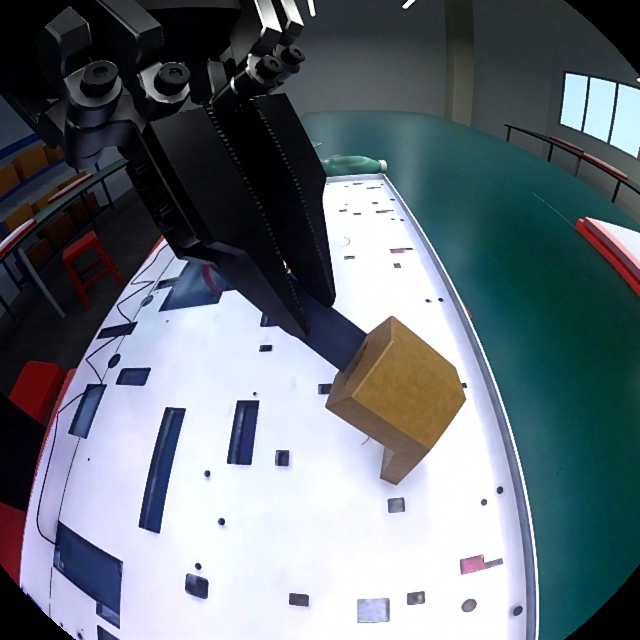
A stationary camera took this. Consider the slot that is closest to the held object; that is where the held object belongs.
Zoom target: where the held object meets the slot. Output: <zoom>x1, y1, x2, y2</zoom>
<zoom>280, 300, 390, 410</zoom>
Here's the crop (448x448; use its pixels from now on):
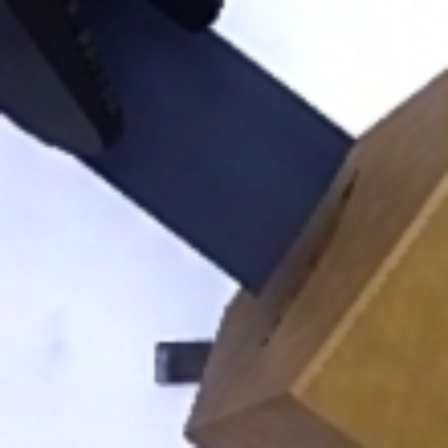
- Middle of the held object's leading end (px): (314,212)
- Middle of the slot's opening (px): (320,248)
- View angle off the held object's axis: 83°
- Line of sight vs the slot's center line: 76°
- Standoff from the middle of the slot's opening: 2.1 mm
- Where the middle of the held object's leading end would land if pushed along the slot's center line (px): (336,229)
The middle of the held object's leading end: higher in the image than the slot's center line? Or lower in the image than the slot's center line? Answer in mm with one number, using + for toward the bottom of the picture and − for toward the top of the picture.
-1.7
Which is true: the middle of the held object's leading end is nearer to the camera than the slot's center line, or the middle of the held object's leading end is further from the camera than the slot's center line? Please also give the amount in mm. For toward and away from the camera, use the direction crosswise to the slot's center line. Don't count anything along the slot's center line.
0.4 mm nearer
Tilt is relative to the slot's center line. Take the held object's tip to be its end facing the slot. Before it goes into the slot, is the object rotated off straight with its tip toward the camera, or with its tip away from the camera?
It's rotated with its tip toward the camera.
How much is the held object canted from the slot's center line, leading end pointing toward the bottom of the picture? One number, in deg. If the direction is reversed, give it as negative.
1
